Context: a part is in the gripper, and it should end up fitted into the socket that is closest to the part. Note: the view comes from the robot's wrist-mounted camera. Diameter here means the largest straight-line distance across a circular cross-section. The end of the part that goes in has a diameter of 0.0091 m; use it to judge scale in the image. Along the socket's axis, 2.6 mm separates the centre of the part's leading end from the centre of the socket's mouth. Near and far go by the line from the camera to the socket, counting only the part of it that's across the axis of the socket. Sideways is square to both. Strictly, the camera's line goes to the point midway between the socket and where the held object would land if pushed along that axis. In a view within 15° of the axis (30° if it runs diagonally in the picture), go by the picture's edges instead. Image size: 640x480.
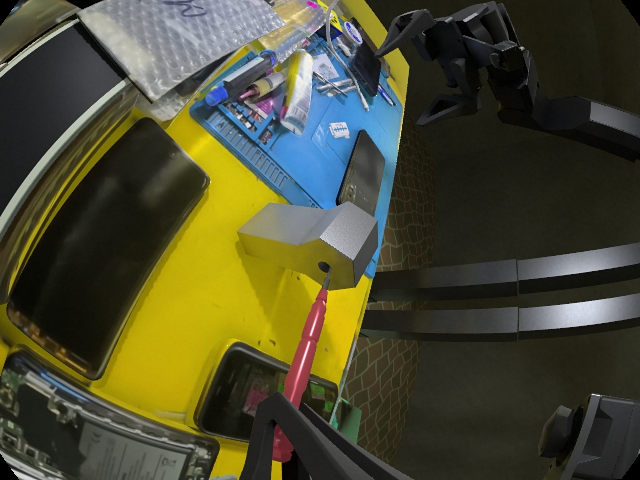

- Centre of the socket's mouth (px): (324, 267)
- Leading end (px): (331, 266)
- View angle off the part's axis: 52.6°
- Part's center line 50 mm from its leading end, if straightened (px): (289, 325)
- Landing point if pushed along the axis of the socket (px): (332, 263)
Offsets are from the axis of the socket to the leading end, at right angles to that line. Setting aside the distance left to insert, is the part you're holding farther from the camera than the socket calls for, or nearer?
Nearer
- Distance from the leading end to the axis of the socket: 9.2 mm
